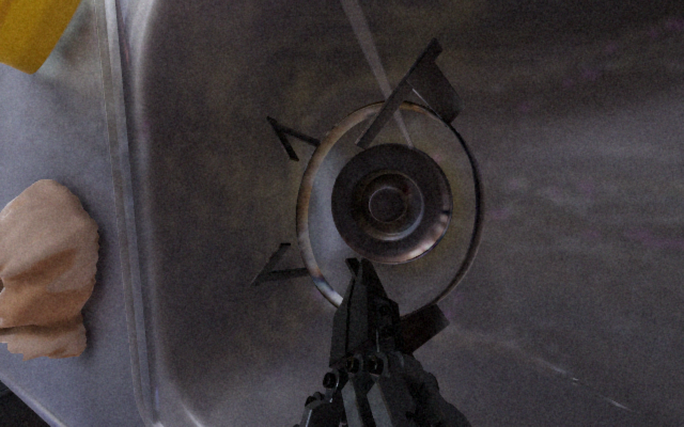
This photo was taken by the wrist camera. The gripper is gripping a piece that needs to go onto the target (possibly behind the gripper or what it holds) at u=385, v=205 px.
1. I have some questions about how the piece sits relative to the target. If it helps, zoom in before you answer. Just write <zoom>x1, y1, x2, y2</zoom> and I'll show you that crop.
<zoom>250, 0, 610, 360</zoom>
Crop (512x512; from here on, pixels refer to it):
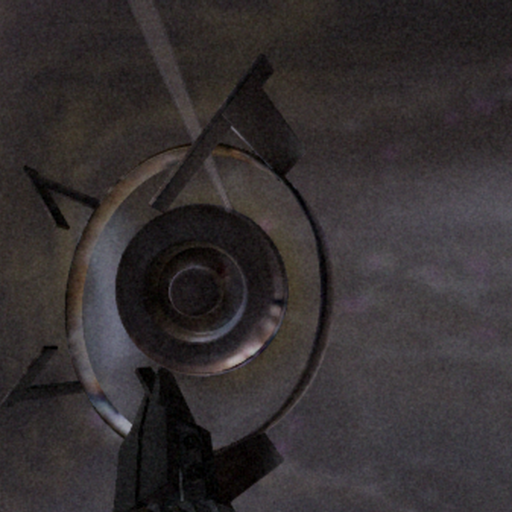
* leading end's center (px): [170, 299]
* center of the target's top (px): [191, 292]
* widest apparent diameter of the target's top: 137 px
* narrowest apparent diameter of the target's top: 134 px
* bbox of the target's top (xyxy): [129, 222, 264, 358]
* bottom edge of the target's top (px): [190, 358]
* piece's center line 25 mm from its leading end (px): [145, 295]
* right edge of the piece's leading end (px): [335, 300]
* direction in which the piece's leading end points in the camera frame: [0.68, 0.09, 0.73]
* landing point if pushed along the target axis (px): [192, 291]
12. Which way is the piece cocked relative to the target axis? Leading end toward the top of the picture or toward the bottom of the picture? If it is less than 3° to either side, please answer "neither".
down
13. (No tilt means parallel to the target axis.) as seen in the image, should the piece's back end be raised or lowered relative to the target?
it should be lowered.
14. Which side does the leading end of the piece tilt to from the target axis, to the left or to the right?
right
